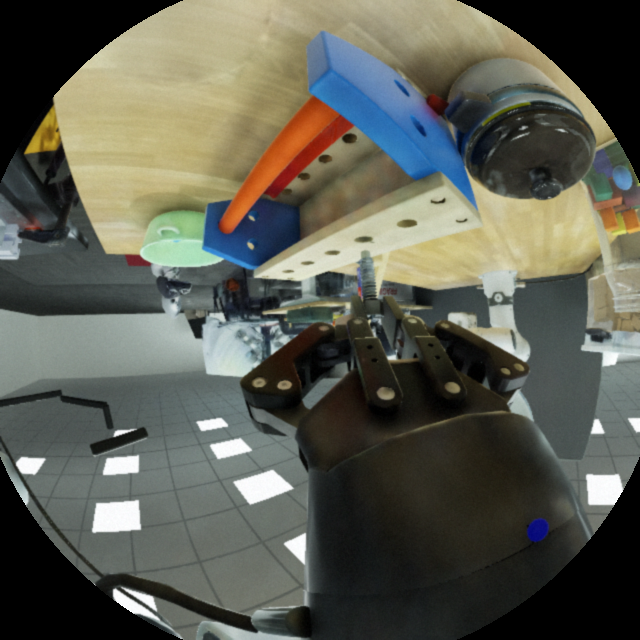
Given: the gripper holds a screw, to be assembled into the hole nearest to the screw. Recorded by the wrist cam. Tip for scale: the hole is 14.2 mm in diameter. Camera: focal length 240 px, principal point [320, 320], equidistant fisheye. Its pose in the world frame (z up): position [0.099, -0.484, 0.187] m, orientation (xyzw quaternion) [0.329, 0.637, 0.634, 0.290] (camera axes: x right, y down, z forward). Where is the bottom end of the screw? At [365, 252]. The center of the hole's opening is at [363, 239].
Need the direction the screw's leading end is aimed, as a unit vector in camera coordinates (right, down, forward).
[-0.03, -0.98, 0.20]

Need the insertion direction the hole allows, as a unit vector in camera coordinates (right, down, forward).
[-0.05, -1.00, 0.03]

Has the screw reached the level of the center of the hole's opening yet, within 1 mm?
No

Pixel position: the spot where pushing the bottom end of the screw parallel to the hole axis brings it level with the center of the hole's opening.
[364, 239]

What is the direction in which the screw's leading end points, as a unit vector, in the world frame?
[0.12, 0.11, -0.99]

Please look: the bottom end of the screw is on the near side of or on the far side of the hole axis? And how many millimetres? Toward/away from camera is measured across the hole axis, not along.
Can't tell exactly from this view: somewhere between 5.0 mm to the near side and 5.0 mm to the far side. I'd look again from closer, or from another side.

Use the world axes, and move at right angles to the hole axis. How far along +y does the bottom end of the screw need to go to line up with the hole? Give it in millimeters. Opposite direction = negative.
0.2

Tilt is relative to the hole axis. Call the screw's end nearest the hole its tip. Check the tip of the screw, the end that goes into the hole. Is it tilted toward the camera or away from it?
Away from it

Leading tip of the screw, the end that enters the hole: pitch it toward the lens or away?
Toward the lens

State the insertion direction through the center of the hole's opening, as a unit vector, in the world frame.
[0.00, 0.00, -1.00]

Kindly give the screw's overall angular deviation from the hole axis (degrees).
10°
